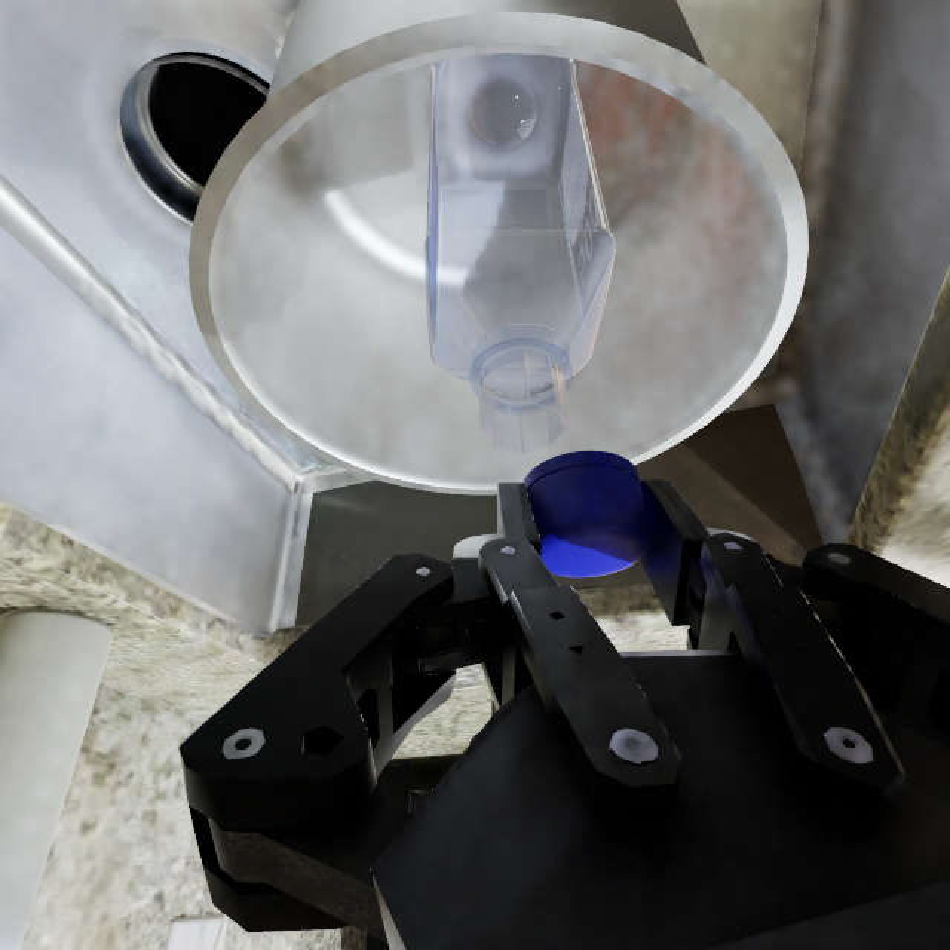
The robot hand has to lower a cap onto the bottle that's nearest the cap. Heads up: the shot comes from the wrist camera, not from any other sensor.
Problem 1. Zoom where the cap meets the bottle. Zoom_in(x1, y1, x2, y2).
zoom_in(420, 310, 700, 590)
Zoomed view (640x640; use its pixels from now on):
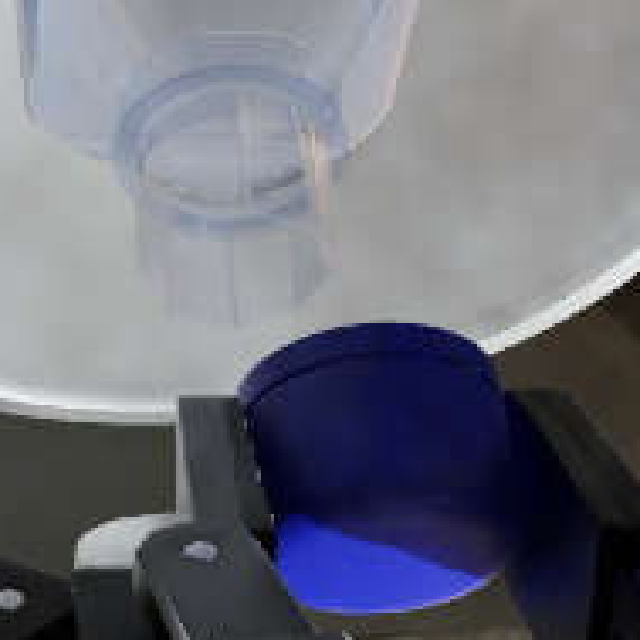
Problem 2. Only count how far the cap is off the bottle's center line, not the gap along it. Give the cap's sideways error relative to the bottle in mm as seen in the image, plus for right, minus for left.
+13.5 mm
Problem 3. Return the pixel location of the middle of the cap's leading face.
(364, 399)
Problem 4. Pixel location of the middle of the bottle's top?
(240, 274)
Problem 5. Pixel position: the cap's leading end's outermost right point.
(498, 384)
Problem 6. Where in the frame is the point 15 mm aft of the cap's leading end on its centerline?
(380, 510)
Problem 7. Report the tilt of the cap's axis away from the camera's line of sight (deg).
58
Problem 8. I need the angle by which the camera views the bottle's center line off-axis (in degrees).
53
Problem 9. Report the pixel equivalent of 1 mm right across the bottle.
7.8
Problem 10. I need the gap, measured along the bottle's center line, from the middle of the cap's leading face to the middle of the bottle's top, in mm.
19.9
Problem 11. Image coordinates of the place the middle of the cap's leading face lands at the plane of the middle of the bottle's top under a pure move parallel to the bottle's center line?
(346, 267)
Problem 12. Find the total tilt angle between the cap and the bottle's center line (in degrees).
1
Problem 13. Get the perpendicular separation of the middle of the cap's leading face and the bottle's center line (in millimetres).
13.5
